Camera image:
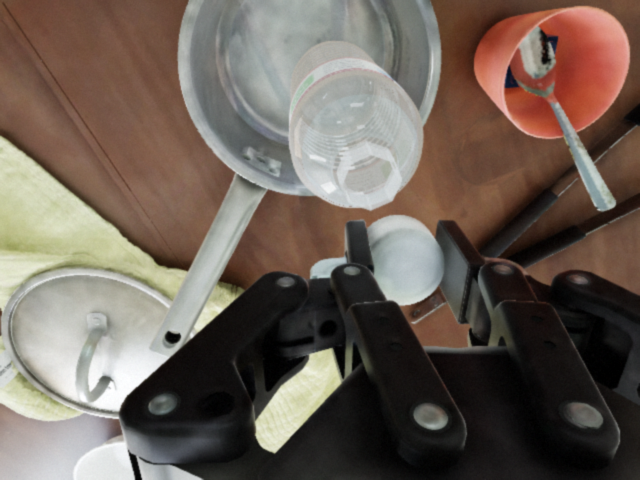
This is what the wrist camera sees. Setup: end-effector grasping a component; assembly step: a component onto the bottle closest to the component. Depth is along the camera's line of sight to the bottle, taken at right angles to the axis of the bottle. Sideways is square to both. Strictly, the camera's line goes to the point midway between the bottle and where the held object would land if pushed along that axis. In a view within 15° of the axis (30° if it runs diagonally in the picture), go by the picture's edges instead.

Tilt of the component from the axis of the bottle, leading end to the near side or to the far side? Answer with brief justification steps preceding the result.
If it were straight, the component would be seen about 33° from end-on
It's seen about 23° from end-on
Its back end leans 33 - 23 = 10° to the near side, so its leading end points to the far side
Answer: far side
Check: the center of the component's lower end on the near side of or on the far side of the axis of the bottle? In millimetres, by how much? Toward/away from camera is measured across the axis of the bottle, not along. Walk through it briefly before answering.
Leading end at (395, 252), bottle at (370, 182)
Gap along the axis ≈ 16.7 mm
Pushed straight on, it lands at (387, 231)
Its miss has a component of 52.1 px to the far side
Scale that way ≈ 2.21 px/mm
Offset = 52.1 / 2.21 = 23.6 mm
Answer: far side, 23.6 mm
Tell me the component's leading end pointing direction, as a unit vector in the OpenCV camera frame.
[-0.01, -0.33, 0.95]
